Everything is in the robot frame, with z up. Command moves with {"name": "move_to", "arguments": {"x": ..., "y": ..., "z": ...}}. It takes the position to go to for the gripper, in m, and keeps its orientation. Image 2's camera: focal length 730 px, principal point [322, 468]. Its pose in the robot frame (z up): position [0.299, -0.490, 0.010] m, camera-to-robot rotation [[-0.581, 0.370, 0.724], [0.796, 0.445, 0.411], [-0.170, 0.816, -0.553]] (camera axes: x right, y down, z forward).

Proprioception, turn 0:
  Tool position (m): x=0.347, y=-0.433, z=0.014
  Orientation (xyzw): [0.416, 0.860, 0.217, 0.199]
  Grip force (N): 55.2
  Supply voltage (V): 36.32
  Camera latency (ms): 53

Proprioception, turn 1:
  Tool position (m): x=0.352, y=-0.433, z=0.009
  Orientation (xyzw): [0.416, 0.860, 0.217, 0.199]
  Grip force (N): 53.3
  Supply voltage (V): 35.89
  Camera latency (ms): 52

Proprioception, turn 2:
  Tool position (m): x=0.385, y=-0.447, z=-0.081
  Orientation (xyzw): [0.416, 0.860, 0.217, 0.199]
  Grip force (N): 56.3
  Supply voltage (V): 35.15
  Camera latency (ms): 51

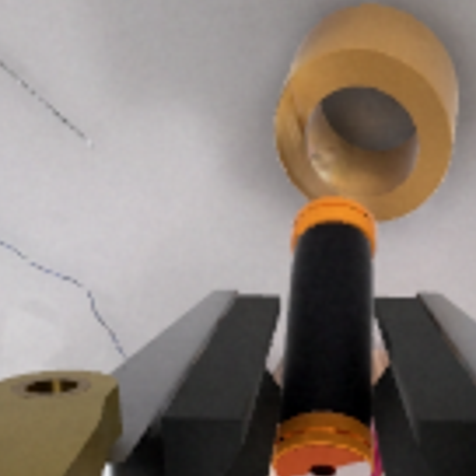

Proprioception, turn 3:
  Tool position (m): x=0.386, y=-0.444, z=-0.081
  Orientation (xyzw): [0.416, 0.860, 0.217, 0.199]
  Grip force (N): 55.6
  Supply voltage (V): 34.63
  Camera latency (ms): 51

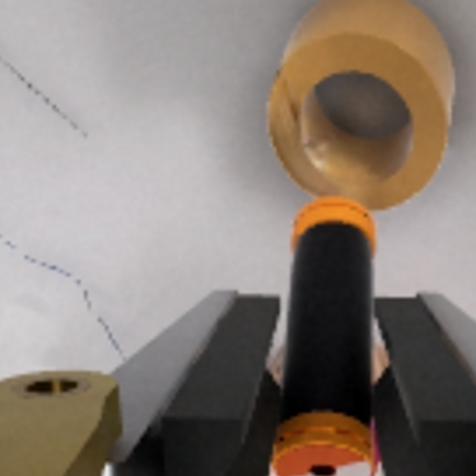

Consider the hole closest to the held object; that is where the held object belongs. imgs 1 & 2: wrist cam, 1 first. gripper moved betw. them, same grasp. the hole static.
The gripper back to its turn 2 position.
{"name": "move_to", "arguments": {"x": 0.385, "y": -0.447, "z": -0.081}}
